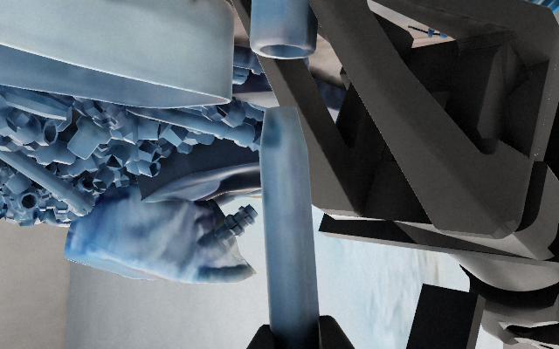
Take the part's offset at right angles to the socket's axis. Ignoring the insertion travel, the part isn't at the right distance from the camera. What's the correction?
Move it farther from the camera.
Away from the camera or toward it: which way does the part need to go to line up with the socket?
away
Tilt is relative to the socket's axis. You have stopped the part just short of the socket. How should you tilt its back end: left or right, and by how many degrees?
Left, 6.7°
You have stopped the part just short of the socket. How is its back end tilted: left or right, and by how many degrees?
Right, 6.7°
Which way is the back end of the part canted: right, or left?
It's canted right.
